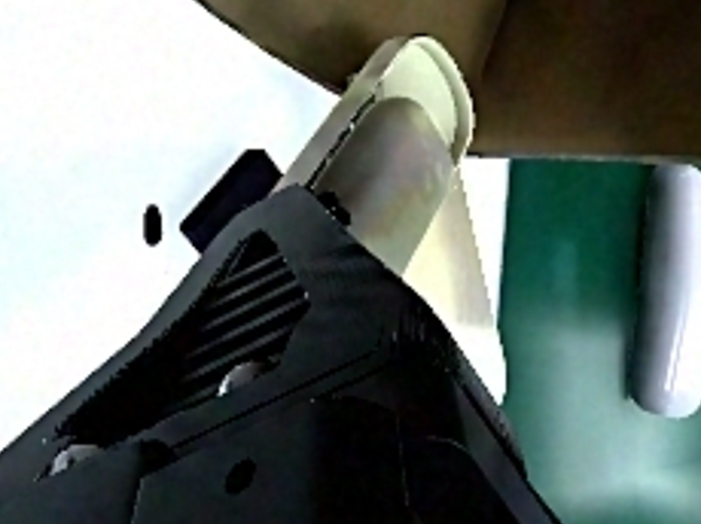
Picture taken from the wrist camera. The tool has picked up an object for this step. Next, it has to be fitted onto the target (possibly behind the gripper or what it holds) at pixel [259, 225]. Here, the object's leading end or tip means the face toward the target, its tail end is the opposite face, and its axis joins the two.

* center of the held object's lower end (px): [326, 232]
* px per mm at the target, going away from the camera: 3.4
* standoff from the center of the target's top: 30.0 mm
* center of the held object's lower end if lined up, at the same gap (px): [343, 238]
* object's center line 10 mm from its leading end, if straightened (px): [358, 237]
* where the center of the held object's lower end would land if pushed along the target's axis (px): [242, 219]
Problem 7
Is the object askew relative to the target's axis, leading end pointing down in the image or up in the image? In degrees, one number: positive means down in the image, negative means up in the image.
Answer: 5
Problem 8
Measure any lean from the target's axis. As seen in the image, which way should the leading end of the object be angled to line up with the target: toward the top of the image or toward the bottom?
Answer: top
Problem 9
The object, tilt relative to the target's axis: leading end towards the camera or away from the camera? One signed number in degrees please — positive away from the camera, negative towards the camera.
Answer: -4
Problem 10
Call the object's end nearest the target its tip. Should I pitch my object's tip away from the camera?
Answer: Yes.
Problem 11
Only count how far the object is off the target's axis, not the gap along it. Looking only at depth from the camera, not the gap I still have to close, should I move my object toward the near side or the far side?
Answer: Toward the far side.
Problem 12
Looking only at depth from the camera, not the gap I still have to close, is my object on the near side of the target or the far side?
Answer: It's on the near side.
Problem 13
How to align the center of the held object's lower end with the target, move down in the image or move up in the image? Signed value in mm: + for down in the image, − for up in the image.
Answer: 0.6
